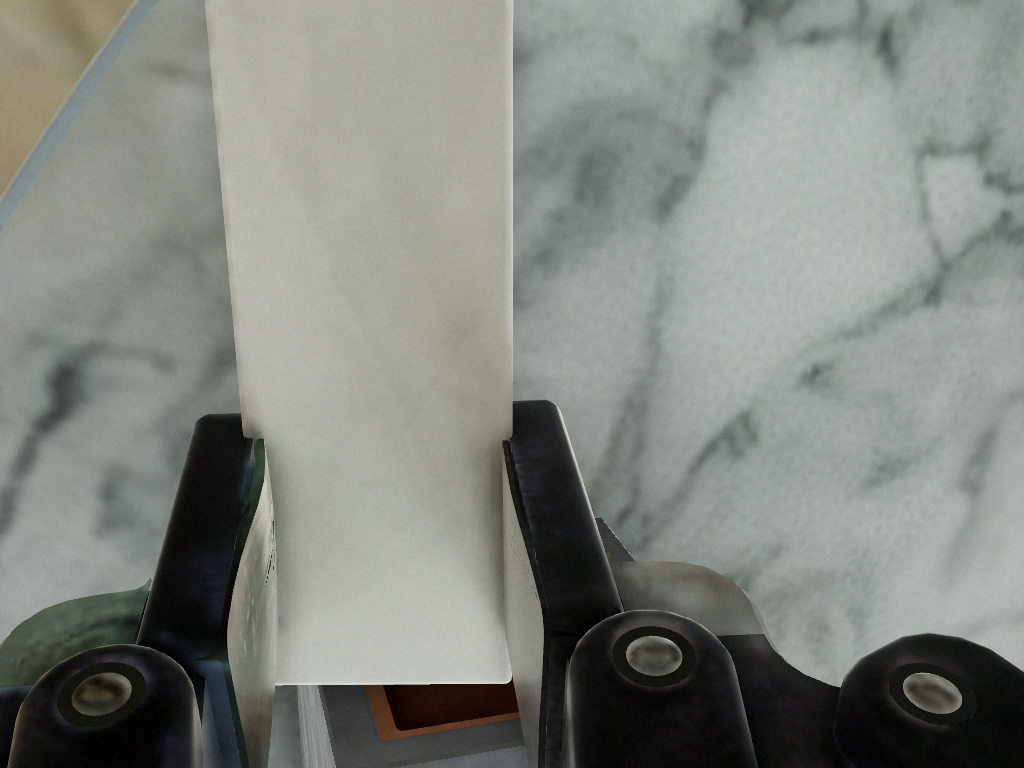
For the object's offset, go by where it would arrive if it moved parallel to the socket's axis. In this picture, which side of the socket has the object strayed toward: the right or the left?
It has strayed toward the left.
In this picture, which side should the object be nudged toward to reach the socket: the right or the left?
It should be nudged toward the right.
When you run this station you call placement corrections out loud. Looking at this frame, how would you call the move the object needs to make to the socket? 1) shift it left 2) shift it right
2
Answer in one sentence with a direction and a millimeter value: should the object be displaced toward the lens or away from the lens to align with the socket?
It should be displaced 15.4 mm away from the lens.
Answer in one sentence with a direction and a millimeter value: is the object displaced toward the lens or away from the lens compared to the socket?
It is displaced 15.4 mm toward the lens.
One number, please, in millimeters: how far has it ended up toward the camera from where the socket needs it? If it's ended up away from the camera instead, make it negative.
+15.4 mm
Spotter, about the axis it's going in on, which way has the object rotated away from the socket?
Clockwise
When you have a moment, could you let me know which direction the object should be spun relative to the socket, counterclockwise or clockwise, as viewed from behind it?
Counterclockwise
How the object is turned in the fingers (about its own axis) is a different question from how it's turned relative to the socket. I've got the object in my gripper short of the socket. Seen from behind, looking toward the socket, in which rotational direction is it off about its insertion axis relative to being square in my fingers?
Clockwise
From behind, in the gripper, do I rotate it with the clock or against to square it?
against
